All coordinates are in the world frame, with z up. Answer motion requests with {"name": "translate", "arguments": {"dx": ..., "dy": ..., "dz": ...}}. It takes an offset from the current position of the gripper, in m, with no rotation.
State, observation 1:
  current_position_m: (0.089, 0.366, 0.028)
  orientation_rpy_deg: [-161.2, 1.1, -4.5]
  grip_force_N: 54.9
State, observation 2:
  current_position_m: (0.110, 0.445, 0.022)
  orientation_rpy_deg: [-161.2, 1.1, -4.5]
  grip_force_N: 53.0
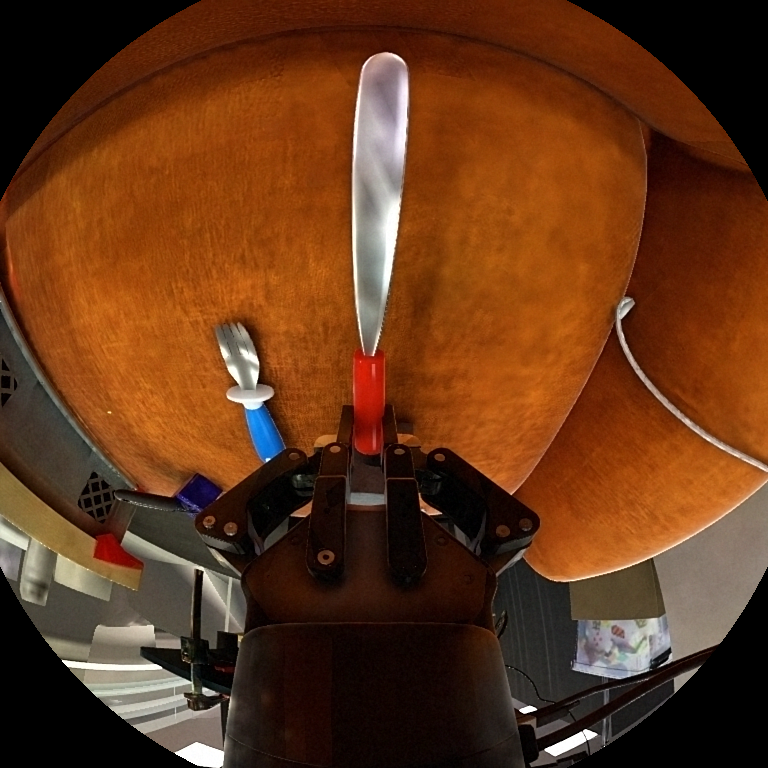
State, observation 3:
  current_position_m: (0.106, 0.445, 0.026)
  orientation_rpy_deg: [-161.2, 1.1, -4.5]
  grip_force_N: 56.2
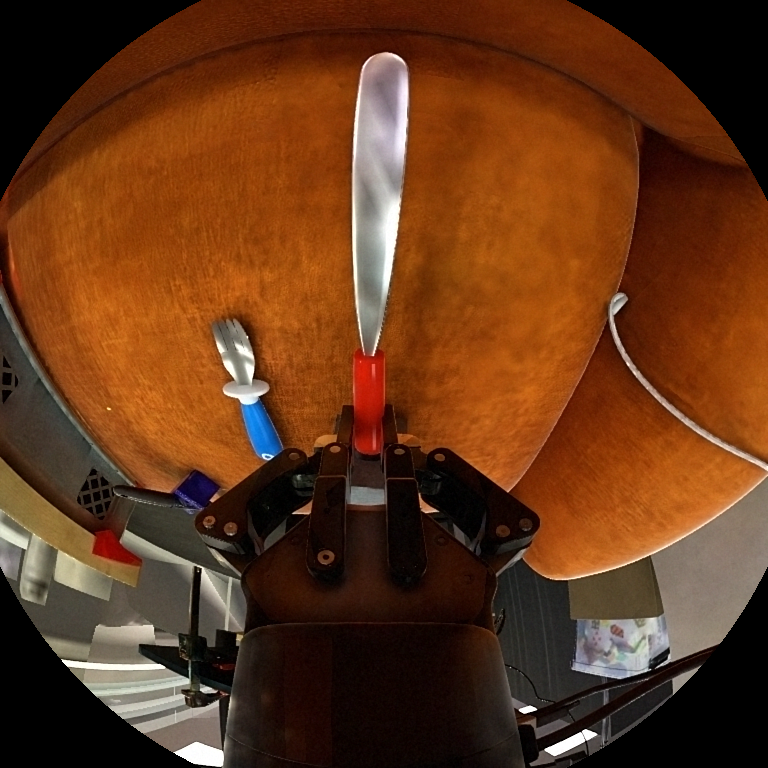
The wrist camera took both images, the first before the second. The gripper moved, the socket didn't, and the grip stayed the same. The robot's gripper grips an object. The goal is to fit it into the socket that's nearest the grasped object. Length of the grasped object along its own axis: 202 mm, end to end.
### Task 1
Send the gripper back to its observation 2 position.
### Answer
{"name": "translate", "arguments": {"dx": 0.004, "dy": 0.000, "dz": -0.004}}
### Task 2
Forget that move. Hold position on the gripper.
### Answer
{"name": "translate", "arguments": {"dx": 0.000, "dy": 0.000, "dz": 0.000}}
